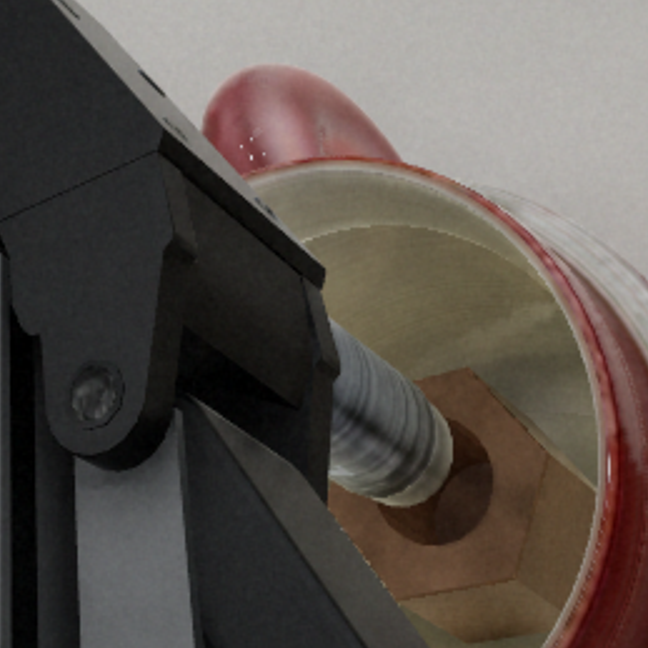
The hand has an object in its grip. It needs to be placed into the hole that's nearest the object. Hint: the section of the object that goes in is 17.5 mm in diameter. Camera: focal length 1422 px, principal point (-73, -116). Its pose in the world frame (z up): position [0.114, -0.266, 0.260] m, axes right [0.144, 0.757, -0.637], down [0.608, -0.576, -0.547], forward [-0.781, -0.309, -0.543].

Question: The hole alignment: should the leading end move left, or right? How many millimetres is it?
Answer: left, 5.4 mm

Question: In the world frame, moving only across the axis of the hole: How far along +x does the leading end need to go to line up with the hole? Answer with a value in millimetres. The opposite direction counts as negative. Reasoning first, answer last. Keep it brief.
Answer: Move right ≈ -5.4 mm, along [0.19, 0.98, 0.00]
Move toward the bottom of the picture ≈ -4.8 mm, along [0.98, -0.19, 0.00]
x: -5.4 × 0.19 + -4.8 × 0.98 = -5.7 mm
Answer: -5.7

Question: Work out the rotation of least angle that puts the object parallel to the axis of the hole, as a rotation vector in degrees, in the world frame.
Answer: [1, -2, 0]

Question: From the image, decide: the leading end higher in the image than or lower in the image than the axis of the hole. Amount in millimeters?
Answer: lower, 4.8 mm

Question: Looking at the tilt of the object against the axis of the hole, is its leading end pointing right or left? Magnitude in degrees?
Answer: left, 1 degree

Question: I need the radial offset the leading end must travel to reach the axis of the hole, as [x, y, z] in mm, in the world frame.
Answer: [-5.8, -4.4, 0.0]

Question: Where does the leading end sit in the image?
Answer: (404, 452)

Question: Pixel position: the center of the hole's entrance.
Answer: (431, 479)

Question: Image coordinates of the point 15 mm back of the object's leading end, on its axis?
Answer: (358, 419)

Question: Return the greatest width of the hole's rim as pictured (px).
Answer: 129 px

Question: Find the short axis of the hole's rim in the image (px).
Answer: 120 px

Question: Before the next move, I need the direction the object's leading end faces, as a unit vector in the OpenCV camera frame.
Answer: [0.62, 0.53, 0.57]

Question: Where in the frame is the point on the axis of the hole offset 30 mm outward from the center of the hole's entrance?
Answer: (340, 413)

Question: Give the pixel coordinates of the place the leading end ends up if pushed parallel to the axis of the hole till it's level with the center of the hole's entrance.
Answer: (472, 501)
